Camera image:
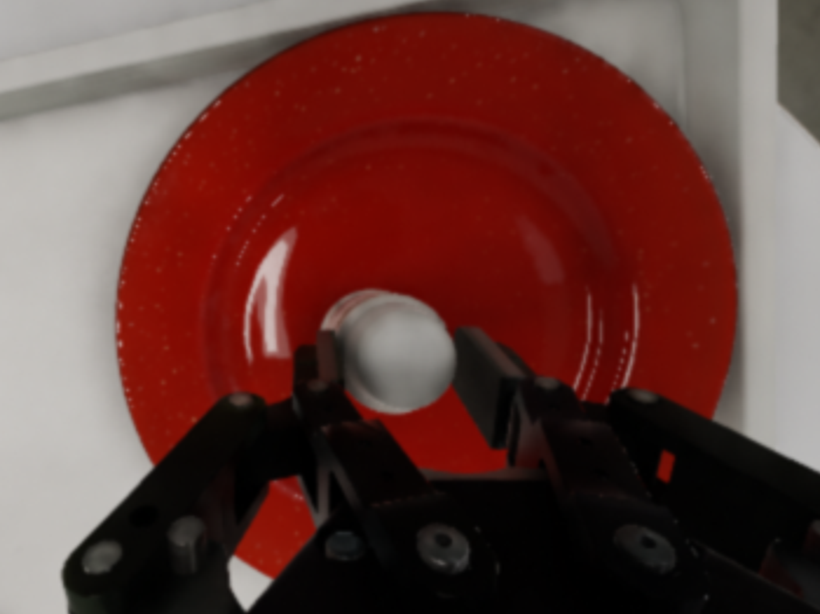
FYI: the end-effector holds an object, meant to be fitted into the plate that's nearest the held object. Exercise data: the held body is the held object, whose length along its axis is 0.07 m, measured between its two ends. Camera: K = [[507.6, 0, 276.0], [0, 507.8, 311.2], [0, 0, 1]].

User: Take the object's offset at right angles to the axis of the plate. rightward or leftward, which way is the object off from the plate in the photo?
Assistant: leftward

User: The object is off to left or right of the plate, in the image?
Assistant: Left

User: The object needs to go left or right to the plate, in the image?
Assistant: Right

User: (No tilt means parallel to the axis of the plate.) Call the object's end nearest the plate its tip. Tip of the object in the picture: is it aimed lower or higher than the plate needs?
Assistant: lower

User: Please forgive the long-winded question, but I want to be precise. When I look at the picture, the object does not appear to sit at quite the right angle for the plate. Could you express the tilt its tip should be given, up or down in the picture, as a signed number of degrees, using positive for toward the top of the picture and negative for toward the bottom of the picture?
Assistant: +11°

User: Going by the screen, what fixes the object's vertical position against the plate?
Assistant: Bring it higher

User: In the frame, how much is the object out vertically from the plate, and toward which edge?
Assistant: 3 mm, toward the bottom edge
